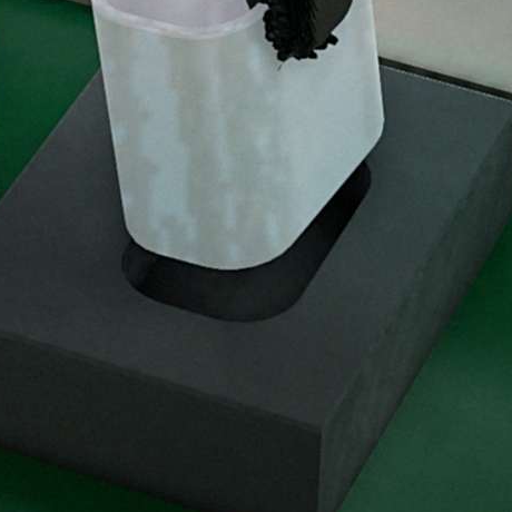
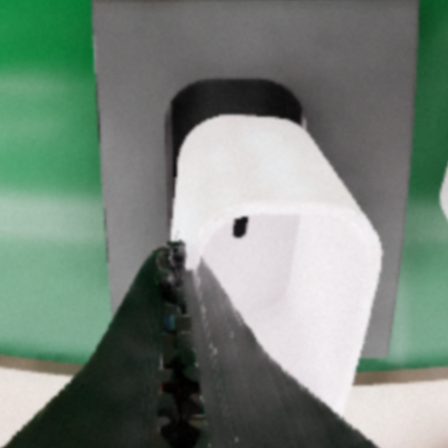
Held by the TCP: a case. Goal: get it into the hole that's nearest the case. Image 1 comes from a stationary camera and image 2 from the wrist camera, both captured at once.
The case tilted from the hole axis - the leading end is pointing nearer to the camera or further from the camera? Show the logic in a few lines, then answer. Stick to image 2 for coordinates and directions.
If it were straight, the case would be seen about 27° from end-on
It's seen about 26° from end-on
Its tail end leans 27 - 26 = 1° nearer to the camera, so its leading end points further from the camera
=> Further

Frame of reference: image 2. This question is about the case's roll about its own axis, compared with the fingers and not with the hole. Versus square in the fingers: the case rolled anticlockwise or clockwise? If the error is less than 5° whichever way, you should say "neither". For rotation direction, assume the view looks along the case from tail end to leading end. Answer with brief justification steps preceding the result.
Across its leading end, its midline runs from [172, 218] to [306, 224]
Square in the fingers, that would run from [172, 225] to [306, 217]
So it's rolled about 7° clockwise
=> Clockwise

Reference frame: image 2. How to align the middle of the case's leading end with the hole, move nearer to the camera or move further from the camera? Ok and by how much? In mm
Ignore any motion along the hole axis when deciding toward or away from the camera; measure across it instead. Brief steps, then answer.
Image 2: leading end at [240, 222], hole at [234, 188]
Image 1: leading end at [256, 176], hole at [248, 219]
Let g be the gap along the axis, d the offset away from image 2's camera, and s the offset to the right in image 2
s ≈ 1.5 mm
In image 2 it looks 6.6 mm out along the axis: 0.4 g + 0.91 d - 0.01 s = 6.6
In image 1 it looks 6.4 mm out along the axis: 0.77 g + 0.58 d + 0.26 s = 6.4
Solving: g = 3.5 mm, d = 5.7 mm
=> Nearer, 5.7 mm

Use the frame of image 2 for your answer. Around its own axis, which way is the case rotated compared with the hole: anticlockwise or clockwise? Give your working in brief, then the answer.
Across its leading end, its midline runs from [172, 218] to [306, 224]
Matched to the hole, that would run from [172, 225] to [306, 217]
So it's rolled about 7° clockwise
=> Clockwise

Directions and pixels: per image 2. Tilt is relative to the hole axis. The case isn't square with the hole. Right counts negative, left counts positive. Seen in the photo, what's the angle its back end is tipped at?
-8°
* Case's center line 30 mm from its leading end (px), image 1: [235, 9]
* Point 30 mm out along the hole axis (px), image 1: [254, 56]
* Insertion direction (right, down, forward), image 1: [0.00, 0.78, 0.63]
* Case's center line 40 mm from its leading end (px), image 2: [270, 338]
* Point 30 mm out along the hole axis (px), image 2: [229, 263]
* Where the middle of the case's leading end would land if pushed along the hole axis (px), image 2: [240, 214]
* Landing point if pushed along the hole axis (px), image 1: [255, 194]

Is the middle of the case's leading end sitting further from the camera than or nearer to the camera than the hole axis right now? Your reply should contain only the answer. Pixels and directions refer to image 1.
Further

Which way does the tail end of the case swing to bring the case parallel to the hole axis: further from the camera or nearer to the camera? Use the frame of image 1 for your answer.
Nearer

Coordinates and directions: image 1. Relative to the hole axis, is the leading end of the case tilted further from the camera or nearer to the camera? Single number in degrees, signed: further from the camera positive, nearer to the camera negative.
-2
